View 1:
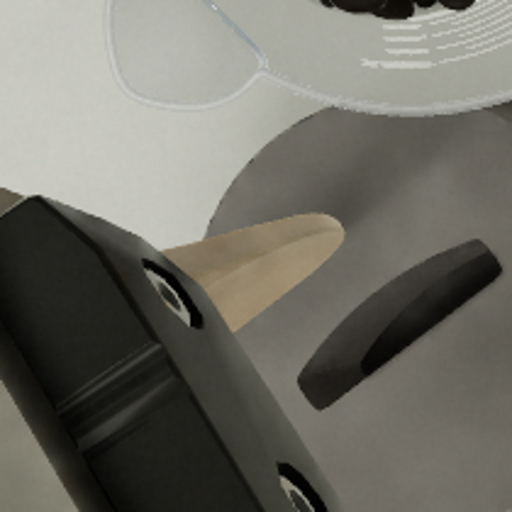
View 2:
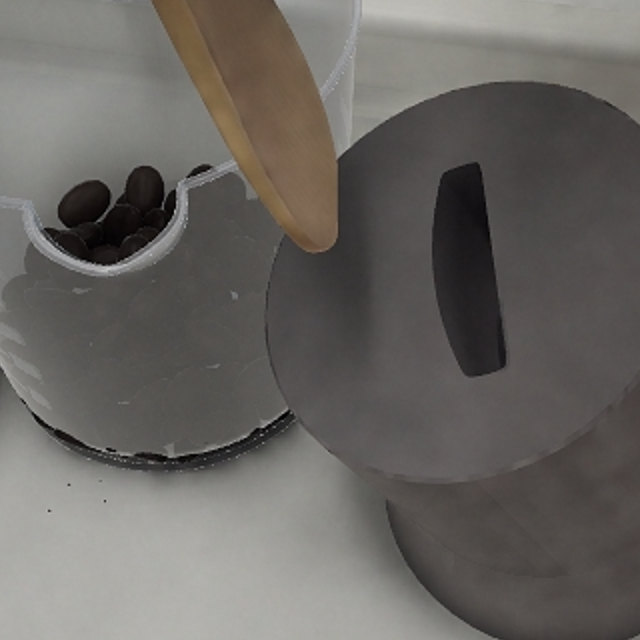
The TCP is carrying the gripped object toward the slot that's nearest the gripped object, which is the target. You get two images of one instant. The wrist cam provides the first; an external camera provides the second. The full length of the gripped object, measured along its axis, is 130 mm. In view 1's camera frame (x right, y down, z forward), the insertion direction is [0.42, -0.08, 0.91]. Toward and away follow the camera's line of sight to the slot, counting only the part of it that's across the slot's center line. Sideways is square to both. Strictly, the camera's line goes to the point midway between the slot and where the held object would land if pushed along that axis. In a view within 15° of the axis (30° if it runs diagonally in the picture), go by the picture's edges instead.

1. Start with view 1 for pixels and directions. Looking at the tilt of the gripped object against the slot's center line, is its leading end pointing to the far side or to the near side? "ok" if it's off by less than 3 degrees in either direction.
Far side
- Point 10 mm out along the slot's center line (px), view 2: (437, 235)
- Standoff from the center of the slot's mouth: 28 mm
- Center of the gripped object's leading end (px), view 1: (270, 294)
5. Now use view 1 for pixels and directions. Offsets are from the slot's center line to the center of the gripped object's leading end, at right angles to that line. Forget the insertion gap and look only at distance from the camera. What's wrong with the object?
Too far from the camera.
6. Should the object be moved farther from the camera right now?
No
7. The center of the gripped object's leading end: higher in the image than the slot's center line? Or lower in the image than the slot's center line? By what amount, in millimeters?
Higher, 6 mm
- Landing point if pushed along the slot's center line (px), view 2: (412, 300)
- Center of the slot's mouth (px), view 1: (390, 319)
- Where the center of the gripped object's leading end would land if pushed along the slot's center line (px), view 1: (343, 286)
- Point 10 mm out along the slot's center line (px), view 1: (368, 323)
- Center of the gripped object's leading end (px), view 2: (331, 205)
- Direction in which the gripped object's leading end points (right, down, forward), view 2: [0.37, 0.53, 0.76]
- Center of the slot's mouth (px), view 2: (463, 268)
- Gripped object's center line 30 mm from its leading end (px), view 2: (228, 45)
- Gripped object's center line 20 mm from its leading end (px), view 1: (223, 295)
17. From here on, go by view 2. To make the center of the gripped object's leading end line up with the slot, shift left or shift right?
Right
